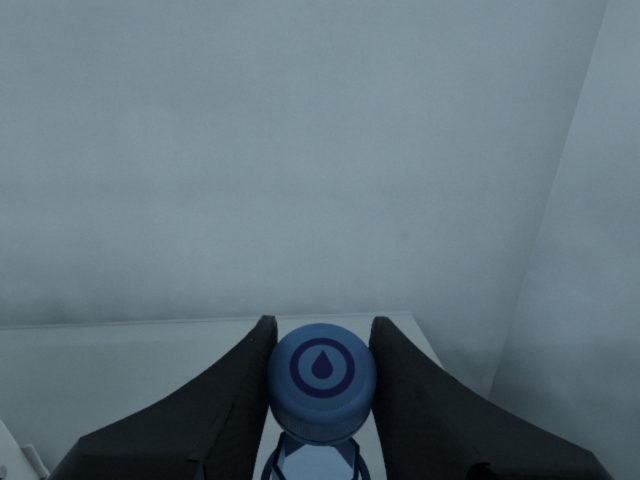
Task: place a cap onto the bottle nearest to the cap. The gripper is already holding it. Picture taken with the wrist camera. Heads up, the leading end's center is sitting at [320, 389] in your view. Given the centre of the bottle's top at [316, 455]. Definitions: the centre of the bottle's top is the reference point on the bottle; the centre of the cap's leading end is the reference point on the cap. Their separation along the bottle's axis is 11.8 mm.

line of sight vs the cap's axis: 27 degrees
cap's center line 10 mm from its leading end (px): [321, 372]
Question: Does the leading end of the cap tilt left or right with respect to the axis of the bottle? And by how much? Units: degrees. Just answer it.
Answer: left, 1 degree
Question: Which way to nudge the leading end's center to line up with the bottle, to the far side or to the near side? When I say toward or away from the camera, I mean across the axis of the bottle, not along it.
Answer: near side
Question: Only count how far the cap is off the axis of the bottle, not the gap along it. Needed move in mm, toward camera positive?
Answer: 12.2 mm
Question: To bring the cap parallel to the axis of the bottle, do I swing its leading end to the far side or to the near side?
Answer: near side
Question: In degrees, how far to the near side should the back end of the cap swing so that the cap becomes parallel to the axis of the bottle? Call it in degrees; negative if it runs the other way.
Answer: -16
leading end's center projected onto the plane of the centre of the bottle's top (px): [319, 417]
